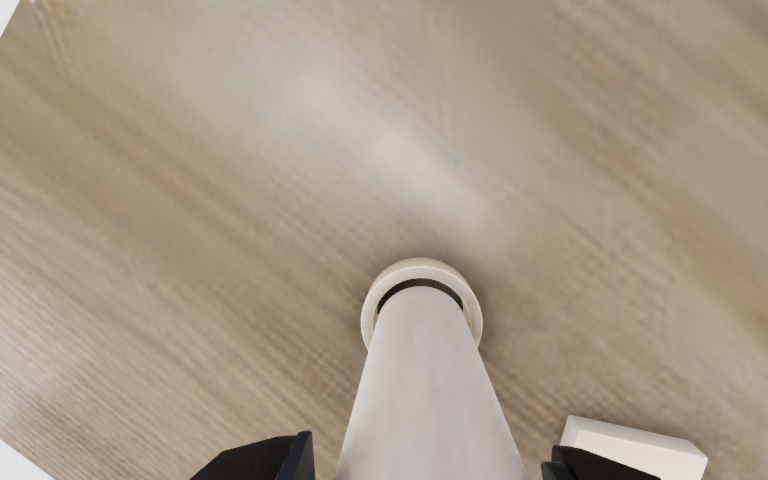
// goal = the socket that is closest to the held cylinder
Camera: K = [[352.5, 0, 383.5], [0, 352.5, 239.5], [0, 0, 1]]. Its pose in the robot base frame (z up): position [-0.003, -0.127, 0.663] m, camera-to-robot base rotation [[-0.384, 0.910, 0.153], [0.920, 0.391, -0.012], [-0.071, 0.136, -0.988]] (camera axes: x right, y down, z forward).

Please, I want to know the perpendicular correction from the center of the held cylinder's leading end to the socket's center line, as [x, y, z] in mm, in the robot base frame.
[0.0, 0.1, 0.0]
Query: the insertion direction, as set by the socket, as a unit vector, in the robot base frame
[0.00, 0.00, -1.00]
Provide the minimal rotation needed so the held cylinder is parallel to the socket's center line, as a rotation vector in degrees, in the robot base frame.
[0, 0, 0]
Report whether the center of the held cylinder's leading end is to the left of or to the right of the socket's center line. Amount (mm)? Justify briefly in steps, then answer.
Leading end at (420, 329), socket at (421, 326)
Gap along the axis ≈ 2.9 mm
Pushed straight in, it lands at (420, 325)
Its miss has a component of 0.3 px left
Scale that way ≈ 3.0 px/mm
Offset = 0.3 / 3.0 = 0.1 mm
Answer: left, 0.1 mm
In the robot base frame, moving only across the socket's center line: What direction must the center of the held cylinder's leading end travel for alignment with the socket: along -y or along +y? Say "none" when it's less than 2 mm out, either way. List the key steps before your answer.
Move right ≈ 0.1 mm, along [-0.47, 0.88, 0.00]
Move to the far side ≈ 0.0 mm, along [0.88, 0.47, 0.00]
y: 0.1 × 0.88 + 0.0 × 0.47 = 0.1 mm
Answer: none
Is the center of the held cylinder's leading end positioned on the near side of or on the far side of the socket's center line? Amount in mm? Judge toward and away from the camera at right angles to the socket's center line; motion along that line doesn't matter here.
0.0 mm
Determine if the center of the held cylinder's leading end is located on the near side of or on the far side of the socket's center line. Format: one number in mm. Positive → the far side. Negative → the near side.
0.0
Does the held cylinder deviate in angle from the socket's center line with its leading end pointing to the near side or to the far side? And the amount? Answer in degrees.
0°
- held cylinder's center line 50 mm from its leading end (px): (427, 434)
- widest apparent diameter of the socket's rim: 99 px
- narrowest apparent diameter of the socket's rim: 93 px
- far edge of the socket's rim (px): (425, 372)
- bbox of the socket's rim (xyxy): [372, 278, 470, 371]
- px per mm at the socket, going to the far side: 2.9
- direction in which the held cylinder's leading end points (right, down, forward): [0.08, -0.14, 0.99]
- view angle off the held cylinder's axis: 22°
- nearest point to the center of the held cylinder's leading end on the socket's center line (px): (421, 329)
